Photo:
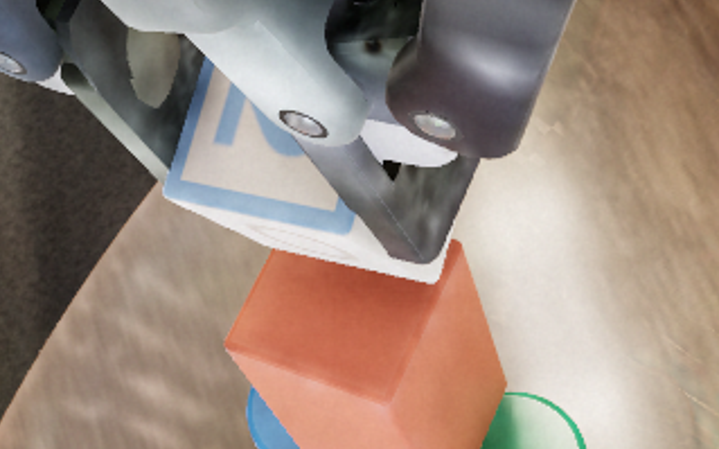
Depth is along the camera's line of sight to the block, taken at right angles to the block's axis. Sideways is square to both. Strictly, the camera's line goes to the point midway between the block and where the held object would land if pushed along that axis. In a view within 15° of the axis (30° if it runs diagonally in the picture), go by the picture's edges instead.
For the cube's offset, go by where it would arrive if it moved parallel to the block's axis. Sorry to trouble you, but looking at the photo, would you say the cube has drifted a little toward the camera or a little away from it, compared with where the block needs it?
away
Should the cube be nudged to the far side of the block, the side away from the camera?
No
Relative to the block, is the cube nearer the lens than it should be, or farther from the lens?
Farther
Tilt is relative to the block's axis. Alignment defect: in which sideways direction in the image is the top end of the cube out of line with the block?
Left
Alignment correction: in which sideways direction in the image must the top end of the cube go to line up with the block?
Right
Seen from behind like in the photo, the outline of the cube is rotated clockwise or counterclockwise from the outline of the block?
counterclockwise
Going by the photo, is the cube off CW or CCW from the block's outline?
It's off 3° CCW.
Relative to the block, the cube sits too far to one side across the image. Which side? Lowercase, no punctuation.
right
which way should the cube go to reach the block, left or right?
left
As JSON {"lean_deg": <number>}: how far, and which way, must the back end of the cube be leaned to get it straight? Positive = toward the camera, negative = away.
{"lean_deg": -7}
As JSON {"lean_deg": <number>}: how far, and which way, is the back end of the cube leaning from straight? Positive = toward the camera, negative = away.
{"lean_deg": 7}
